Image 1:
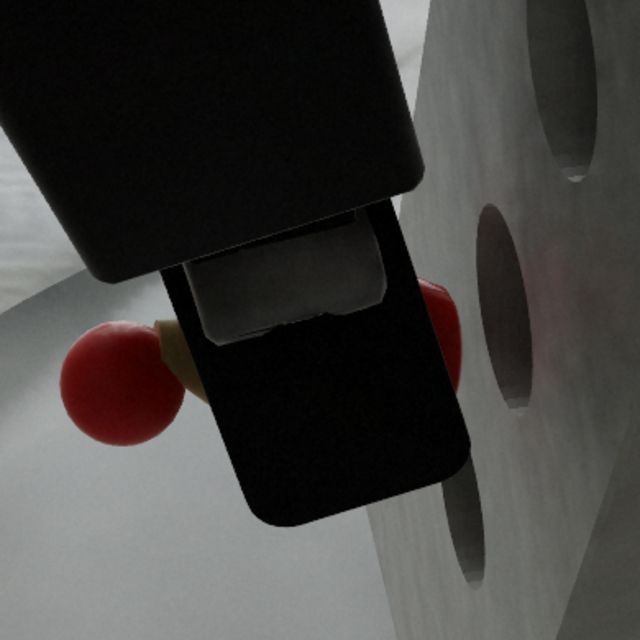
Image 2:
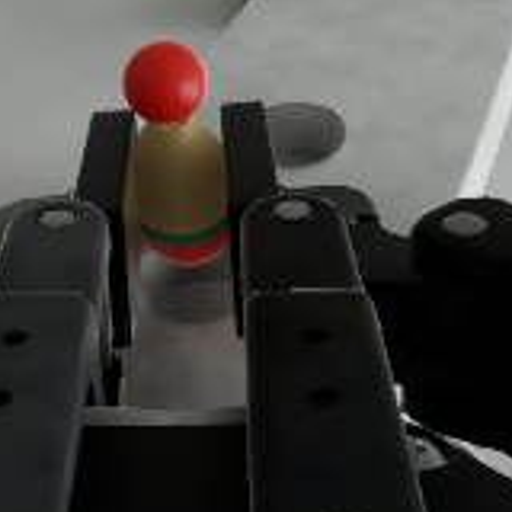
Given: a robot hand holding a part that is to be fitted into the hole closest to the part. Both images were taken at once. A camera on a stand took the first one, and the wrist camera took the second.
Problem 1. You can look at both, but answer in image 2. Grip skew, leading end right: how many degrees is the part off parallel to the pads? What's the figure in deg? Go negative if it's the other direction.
+2
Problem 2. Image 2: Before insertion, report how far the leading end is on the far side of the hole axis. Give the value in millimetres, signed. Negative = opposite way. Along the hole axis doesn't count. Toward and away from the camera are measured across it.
+3.5
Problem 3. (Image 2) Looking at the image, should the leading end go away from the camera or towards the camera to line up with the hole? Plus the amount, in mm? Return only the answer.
towards, 3.5 mm
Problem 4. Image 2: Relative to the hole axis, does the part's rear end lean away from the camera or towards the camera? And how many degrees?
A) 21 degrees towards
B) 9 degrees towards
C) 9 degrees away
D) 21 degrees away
B
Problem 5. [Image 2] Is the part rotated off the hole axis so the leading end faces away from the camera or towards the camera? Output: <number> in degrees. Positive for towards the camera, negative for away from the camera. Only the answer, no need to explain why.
-9
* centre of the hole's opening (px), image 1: (503, 309)
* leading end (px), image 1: (447, 350)
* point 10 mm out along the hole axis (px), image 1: (403, 324)
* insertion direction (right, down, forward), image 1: [0.98, -0.15, 0.11]
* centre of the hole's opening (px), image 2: (196, 276)
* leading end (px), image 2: (190, 237)
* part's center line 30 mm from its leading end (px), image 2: (168, 108)
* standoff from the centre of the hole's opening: 5.7 mm
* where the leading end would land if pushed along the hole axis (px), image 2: (194, 262)
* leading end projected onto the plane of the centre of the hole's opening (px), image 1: (504, 341)
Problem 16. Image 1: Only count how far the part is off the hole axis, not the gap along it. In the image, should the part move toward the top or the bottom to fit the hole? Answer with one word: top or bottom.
top
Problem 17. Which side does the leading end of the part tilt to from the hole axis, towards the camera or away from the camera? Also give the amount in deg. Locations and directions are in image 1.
away, 4 degrees
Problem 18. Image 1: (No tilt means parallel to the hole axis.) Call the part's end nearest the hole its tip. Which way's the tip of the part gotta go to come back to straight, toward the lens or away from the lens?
Toward
